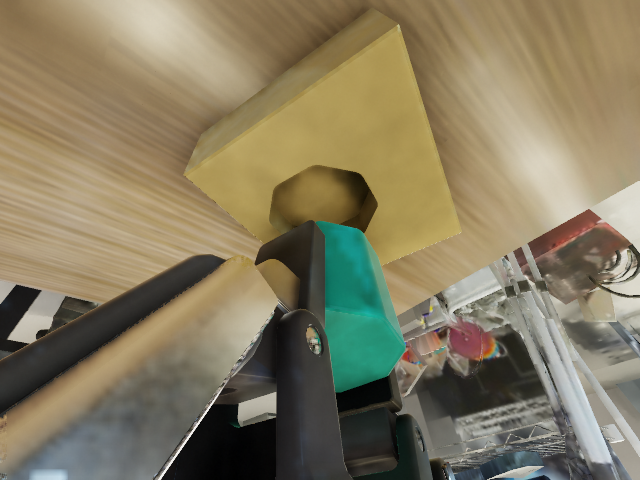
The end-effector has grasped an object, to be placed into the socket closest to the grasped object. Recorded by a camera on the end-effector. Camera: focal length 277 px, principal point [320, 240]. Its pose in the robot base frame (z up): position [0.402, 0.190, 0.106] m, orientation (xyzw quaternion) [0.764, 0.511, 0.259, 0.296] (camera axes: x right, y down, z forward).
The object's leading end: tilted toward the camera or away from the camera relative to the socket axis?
Away
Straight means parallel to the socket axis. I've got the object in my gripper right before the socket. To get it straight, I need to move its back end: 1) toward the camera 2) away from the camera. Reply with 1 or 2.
2
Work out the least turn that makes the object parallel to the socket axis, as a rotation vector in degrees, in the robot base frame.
[-1, 12, 0]
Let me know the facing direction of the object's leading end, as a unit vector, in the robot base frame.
[0.21, 0.01, -0.98]
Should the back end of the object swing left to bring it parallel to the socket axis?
No
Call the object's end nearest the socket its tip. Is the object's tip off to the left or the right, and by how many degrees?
The right, 3°
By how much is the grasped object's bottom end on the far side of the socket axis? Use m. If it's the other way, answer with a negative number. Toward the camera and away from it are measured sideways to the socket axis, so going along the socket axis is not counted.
0.0173
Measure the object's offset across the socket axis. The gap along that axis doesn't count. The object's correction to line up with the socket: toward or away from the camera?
Toward
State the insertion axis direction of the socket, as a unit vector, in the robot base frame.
[0.00, 0.00, -1.00]
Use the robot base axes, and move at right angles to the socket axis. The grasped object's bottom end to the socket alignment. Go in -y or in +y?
+y
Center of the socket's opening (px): [323, 213]
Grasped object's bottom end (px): [327, 263]
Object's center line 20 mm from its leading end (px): [328, 302]
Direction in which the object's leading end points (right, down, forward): [-0.01, -0.57, 0.82]
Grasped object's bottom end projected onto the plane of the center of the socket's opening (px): [324, 244]
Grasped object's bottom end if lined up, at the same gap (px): [326, 231]
